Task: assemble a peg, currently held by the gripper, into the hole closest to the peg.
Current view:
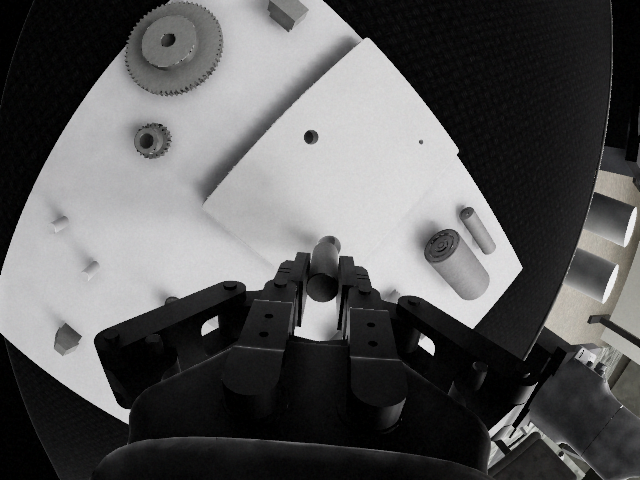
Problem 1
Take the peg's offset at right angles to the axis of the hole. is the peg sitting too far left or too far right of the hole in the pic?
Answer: too far left
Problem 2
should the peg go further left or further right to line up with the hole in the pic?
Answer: further right
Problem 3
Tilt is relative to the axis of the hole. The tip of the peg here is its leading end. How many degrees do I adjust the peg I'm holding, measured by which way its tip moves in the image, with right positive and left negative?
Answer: -16.5°
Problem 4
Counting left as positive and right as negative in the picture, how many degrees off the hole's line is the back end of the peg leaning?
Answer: 16.5°
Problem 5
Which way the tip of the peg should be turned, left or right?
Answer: It should be turned to the left.
